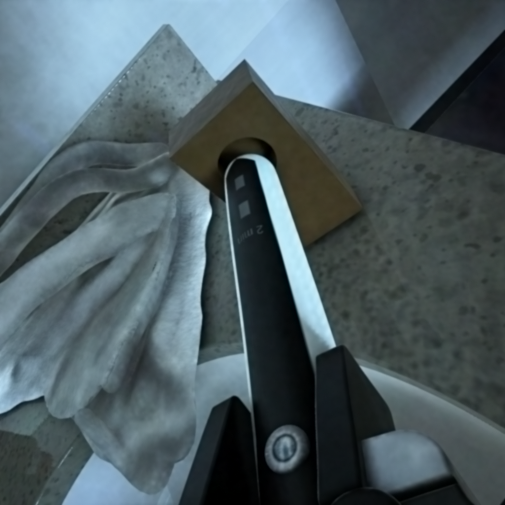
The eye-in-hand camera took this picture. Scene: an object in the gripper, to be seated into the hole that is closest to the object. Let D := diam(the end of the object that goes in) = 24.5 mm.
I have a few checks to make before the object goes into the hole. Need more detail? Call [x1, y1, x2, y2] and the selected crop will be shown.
[80, 130, 350, 400]
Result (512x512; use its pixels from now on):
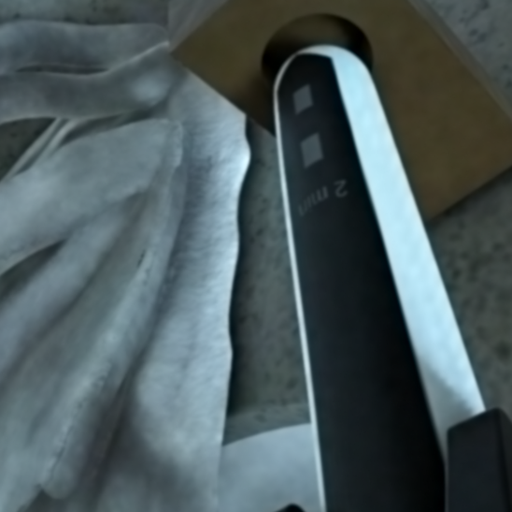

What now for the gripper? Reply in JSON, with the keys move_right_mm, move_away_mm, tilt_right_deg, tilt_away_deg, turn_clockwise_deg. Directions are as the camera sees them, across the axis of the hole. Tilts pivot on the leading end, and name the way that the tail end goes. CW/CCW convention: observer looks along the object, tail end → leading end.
{"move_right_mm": 0.2, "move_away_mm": -1.6, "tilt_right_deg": 1, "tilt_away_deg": 5, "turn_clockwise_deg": 0}
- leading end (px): (322, 86)
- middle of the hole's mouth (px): (317, 65)
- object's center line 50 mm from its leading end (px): (350, 219)
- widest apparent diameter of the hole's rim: 113 px
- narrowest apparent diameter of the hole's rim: 97 px
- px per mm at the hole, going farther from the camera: 3.4
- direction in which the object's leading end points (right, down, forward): [-0.11, -0.65, 0.75]

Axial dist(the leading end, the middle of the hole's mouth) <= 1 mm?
no
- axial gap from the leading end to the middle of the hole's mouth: 6.9 mm
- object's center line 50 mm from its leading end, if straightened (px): (359, 234)
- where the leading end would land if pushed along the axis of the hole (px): (318, 70)
